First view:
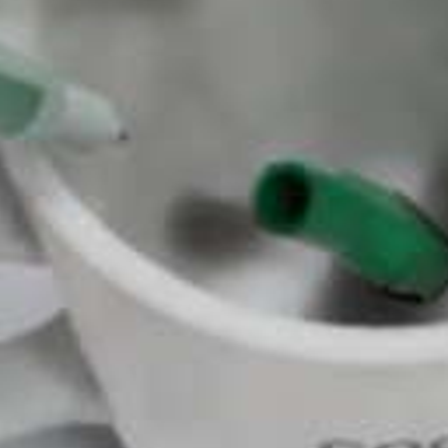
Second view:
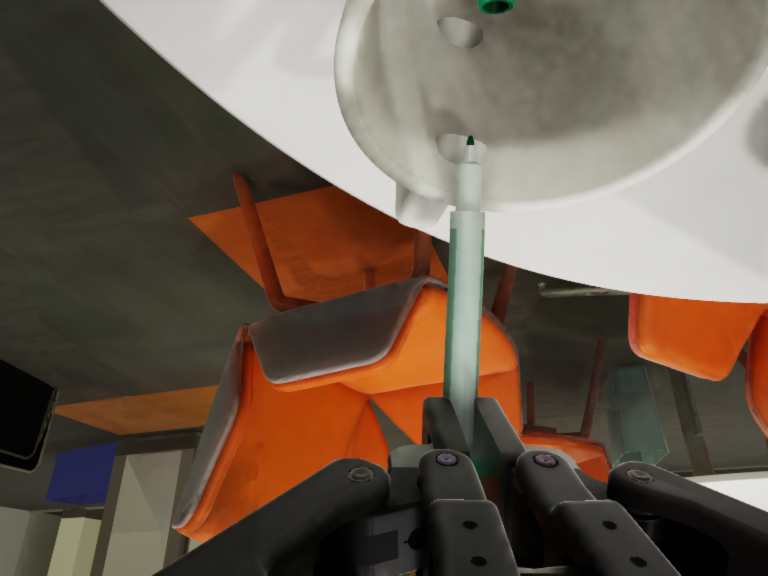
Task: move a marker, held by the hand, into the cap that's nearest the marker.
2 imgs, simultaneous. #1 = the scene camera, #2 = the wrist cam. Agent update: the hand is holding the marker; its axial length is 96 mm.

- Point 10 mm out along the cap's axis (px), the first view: [252, 185]
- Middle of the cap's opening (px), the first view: [284, 197]
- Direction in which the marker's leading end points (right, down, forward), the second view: [0.03, -1.00, -0.07]
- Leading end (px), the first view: [123, 137]
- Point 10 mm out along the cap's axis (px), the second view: [494, 44]
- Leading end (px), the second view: [470, 135]
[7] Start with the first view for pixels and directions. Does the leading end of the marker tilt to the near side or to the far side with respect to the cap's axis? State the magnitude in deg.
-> Near side, 1°
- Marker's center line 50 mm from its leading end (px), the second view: [463, 311]
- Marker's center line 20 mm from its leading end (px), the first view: [35, 104]
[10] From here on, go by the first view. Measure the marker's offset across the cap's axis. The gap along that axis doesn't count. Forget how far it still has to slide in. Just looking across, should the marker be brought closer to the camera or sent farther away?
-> closer
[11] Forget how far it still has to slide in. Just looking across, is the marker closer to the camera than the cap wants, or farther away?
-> farther away
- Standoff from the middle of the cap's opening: 34.3 mm
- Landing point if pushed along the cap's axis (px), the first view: [246, 184]
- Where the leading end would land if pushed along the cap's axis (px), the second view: [474, 10]
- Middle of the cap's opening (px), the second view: [495, 6]
